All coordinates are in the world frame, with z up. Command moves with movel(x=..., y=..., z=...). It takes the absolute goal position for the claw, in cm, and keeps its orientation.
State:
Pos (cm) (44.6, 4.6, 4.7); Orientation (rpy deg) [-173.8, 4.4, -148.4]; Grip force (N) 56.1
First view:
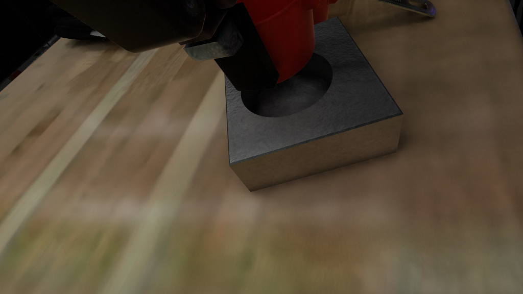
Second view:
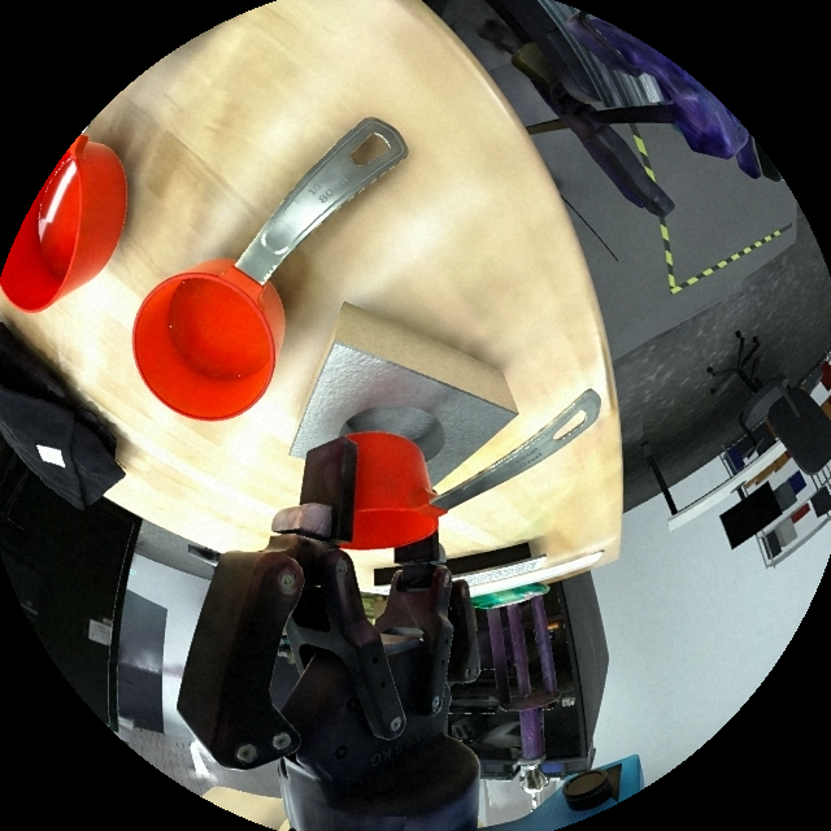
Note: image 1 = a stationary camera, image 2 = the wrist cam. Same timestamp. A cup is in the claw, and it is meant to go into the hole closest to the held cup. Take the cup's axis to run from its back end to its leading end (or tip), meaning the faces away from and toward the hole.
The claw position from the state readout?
(44.6, 4.6, 4.7)
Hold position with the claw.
movel(x=44.6, y=4.6, z=4.7)
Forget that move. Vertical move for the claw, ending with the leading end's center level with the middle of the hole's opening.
movel(x=44.6, y=4.6, z=3.5)
